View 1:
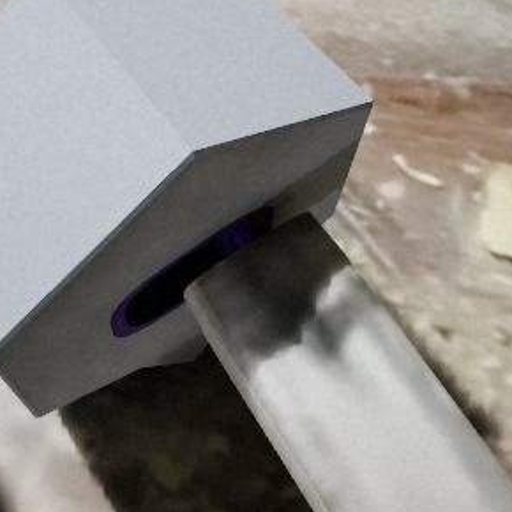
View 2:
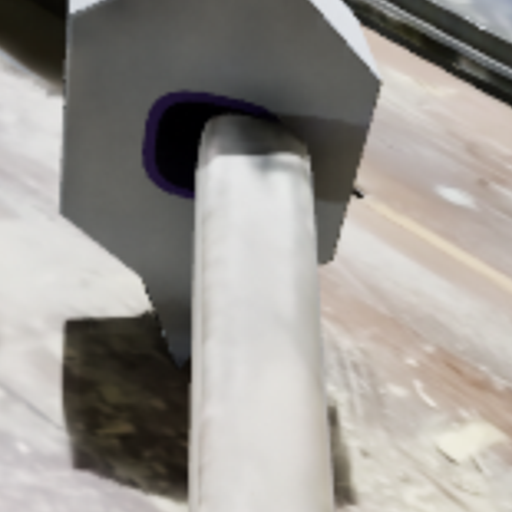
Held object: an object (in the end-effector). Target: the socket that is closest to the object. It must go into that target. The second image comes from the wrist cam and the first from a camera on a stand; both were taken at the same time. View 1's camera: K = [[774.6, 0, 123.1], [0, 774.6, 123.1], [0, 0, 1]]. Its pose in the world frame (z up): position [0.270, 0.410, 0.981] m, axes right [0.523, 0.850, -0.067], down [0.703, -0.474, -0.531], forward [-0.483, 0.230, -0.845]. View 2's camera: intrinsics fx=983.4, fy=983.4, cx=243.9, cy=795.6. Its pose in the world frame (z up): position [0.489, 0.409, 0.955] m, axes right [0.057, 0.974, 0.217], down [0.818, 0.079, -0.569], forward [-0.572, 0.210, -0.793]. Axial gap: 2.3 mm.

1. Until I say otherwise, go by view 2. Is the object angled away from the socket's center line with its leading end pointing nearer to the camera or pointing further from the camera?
Nearer
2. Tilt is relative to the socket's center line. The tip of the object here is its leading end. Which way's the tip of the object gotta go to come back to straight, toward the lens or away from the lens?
Away
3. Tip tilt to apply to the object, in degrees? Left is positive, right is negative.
+5°
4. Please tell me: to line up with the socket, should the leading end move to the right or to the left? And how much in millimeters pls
Left, 8.6 mm
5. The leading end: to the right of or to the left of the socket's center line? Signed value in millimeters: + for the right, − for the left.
8.6
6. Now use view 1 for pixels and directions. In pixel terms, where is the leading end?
[244, 251]
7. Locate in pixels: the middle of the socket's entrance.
[195, 272]
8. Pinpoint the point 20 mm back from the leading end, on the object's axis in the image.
[316, 356]
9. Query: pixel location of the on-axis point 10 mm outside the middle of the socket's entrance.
[231, 320]
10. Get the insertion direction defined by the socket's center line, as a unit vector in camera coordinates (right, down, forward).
[-0.55, -0.69, 0.48]
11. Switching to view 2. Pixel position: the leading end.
[252, 152]
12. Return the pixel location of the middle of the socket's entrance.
[215, 151]
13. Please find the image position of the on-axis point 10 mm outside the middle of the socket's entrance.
[218, 170]
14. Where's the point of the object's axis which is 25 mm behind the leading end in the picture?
[255, 220]
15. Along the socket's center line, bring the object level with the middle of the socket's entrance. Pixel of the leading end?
[251, 148]
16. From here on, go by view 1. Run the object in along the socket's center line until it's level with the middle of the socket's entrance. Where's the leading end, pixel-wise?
[235, 240]
